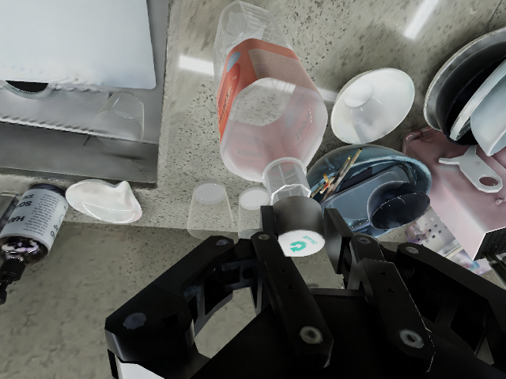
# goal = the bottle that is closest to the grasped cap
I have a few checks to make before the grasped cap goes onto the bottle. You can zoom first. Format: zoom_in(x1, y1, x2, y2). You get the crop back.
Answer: zoom_in(230, 160, 330, 260)
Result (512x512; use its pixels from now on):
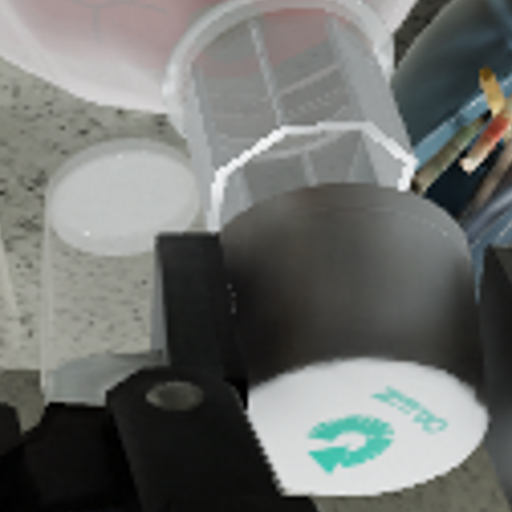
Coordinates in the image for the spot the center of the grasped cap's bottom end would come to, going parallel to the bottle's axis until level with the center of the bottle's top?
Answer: (312,196)
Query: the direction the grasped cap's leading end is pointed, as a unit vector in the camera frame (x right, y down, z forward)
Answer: [0.02, -0.74, 0.67]
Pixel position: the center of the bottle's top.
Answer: (310,195)
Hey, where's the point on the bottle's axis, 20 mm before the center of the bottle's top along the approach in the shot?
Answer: (347,319)
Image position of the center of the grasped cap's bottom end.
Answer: (333,268)
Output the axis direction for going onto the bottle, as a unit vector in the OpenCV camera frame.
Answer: [-0.13, -0.72, 0.68]
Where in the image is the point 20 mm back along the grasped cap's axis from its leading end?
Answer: (347,408)
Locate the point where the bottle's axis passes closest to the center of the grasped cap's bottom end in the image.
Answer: (331,266)
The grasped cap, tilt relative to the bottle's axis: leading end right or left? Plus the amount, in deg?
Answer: Right, 9°
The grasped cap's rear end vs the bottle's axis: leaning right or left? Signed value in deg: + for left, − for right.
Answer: +9
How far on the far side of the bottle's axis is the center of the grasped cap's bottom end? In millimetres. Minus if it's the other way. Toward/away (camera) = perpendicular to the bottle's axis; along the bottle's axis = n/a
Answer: +0.4
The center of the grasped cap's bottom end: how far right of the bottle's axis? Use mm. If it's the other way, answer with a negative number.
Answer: +0.2
